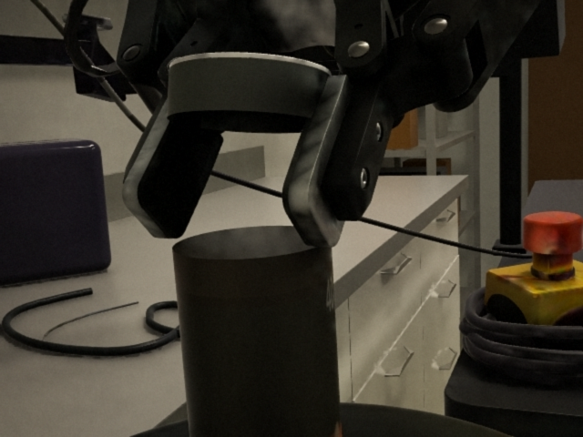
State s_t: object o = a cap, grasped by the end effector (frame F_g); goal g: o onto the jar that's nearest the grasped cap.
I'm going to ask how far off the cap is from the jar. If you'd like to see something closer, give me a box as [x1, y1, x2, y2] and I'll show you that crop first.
[110, 0, 430, 320]
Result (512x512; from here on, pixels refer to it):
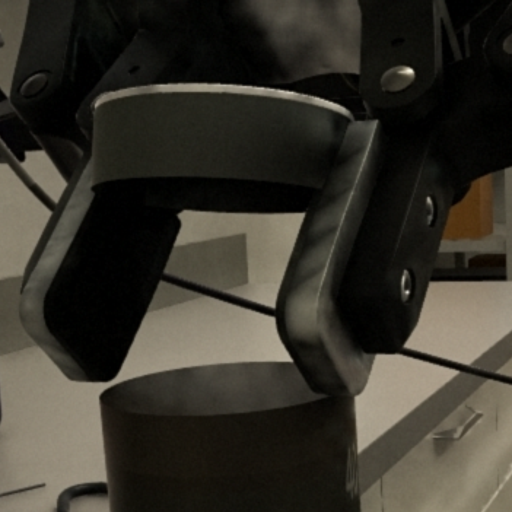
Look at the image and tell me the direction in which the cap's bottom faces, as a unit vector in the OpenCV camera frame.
[-0.04, 1.00, 0.00]
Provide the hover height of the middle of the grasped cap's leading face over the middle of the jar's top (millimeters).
29.4 mm
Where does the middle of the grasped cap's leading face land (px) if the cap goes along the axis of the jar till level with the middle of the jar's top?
(233, 381)
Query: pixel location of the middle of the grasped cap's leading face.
(221, 197)
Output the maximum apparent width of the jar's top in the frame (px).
256 px
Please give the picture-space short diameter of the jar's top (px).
50 px
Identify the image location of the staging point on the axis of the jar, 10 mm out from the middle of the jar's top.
(223, 322)
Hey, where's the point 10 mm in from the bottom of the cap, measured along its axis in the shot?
(224, 133)
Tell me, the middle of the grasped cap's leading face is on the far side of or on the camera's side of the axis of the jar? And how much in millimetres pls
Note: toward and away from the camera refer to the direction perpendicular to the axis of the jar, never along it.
Far side, 2.3 mm
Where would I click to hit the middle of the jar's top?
(227, 384)
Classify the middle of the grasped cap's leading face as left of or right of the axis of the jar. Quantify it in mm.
Right, 1.0 mm
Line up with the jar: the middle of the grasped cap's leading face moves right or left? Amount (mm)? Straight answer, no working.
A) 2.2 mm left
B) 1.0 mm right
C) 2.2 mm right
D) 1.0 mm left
D
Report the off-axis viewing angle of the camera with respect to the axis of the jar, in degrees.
79°
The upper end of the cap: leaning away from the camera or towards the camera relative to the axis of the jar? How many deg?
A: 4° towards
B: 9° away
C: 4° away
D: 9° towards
B
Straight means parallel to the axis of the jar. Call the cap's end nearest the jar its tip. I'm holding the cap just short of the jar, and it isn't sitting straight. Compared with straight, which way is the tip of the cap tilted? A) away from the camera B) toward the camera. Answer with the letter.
B
